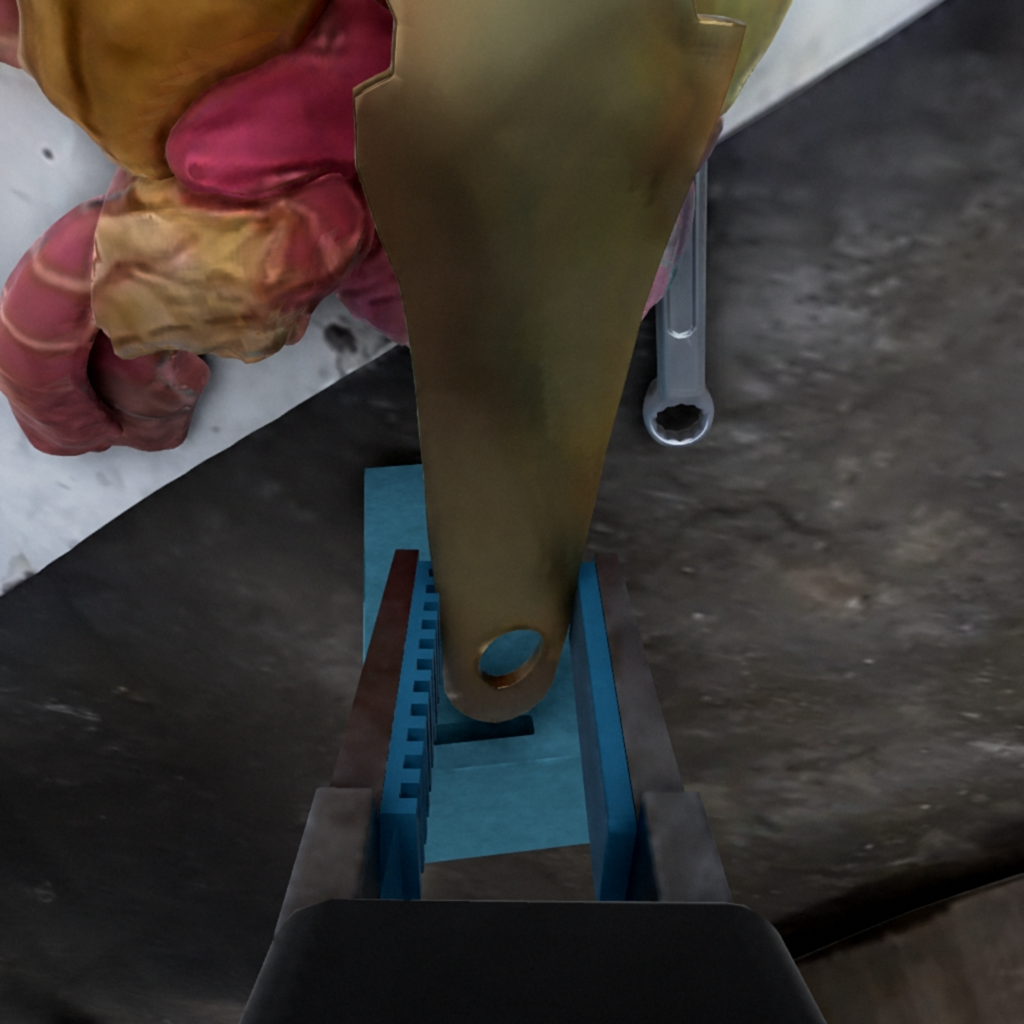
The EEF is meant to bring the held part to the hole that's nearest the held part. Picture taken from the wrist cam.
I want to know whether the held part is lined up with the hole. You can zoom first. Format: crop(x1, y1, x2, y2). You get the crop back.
crop(290, 450, 770, 930)
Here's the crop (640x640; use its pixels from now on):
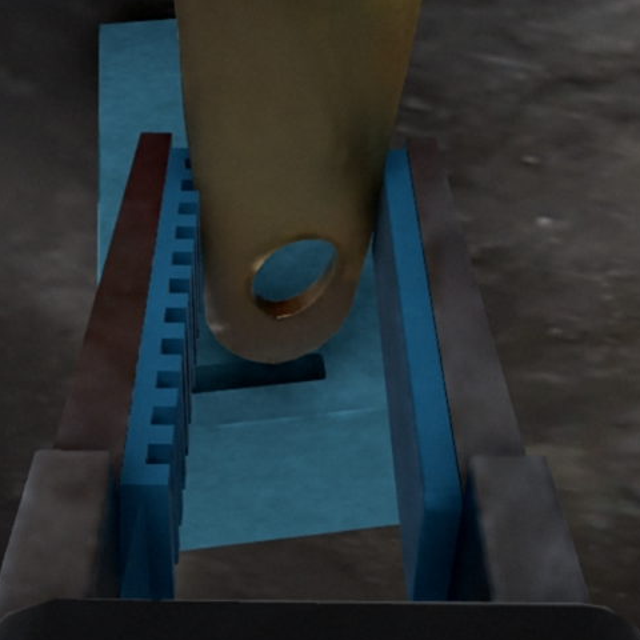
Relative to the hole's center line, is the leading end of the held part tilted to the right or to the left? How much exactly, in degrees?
2 degrees left
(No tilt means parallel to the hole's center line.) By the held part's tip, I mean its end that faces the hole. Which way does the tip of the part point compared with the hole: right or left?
Left
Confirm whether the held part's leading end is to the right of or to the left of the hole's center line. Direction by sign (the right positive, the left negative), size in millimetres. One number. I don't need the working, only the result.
3
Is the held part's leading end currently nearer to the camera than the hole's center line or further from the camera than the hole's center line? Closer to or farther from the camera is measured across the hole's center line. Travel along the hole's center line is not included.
Nearer
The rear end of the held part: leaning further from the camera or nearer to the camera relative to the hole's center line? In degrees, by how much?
0 degrees
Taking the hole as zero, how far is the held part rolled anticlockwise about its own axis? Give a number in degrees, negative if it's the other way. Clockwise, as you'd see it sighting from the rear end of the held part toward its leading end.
1
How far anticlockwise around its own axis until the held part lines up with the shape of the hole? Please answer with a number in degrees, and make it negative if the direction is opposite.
-1
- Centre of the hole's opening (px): [252, 373]
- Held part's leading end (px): [275, 355]
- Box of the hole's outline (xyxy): [178, 352, 326, 395]
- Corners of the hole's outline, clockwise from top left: [178, 367], [322, 352], [326, 379], [180, 395]
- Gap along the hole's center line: 8 mm
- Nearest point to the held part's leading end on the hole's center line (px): [251, 340]
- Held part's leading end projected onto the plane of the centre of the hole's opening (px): [276, 388]
